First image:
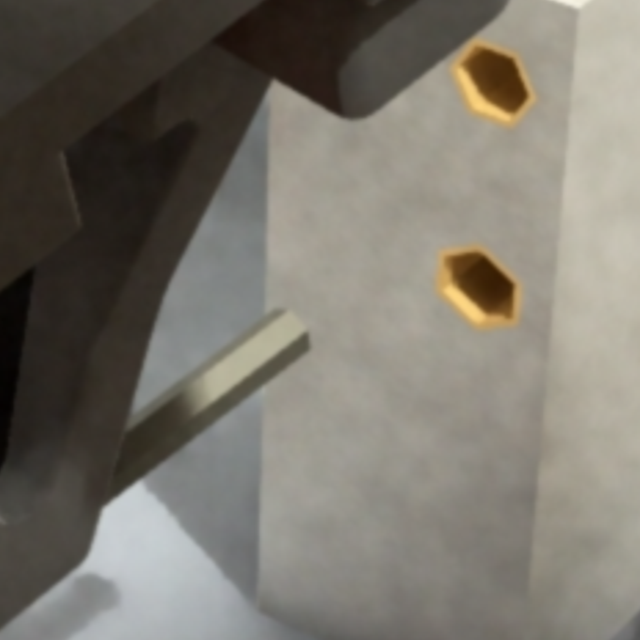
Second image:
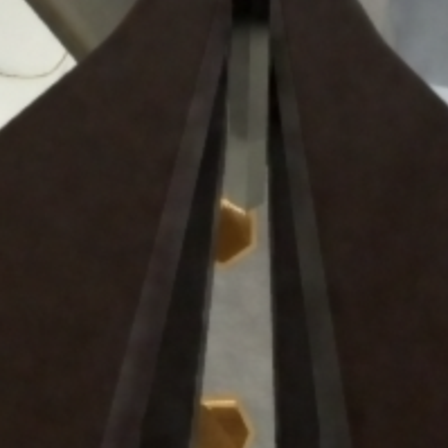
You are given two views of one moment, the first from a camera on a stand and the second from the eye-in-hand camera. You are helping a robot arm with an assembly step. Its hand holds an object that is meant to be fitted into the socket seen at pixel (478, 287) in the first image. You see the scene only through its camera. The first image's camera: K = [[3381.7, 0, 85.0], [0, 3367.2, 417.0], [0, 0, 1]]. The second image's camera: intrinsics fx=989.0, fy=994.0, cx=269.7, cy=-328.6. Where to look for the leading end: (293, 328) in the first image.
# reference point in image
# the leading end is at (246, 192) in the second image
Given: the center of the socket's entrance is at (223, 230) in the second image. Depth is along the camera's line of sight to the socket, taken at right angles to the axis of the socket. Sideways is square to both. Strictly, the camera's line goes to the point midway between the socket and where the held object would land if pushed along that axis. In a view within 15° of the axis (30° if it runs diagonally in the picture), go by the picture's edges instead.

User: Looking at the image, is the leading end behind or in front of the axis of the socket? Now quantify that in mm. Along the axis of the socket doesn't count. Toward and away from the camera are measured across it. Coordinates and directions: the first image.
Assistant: 1 mm behind
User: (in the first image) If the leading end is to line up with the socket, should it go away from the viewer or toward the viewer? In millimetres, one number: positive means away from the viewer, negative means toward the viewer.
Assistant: -1
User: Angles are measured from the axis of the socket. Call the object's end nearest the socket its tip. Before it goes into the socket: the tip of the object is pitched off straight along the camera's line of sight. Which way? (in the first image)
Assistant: Toward the lens
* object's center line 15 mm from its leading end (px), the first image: (180, 412)
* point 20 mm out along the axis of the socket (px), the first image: (369, 381)
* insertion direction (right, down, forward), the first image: [0.61, -0.49, 0.63]
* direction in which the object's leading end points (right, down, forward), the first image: [0.75, -0.55, 0.38]
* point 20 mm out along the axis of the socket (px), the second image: (192, 171)
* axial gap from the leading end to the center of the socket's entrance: 22 mm
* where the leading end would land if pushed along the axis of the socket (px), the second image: (275, 258)
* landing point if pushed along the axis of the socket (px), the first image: (415, 228)
